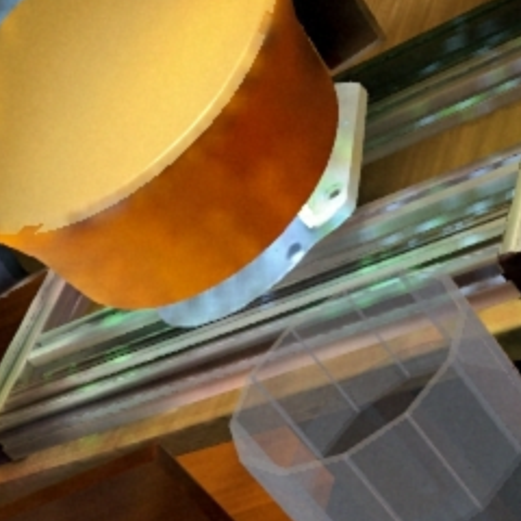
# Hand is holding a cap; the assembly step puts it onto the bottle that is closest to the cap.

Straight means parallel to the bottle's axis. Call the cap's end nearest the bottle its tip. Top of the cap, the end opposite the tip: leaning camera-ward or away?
Camera-ward
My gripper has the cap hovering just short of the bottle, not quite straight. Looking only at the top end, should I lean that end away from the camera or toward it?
Away from the camera.
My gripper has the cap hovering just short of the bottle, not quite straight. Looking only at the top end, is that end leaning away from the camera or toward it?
Toward the camera.
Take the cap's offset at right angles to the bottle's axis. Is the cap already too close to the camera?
No
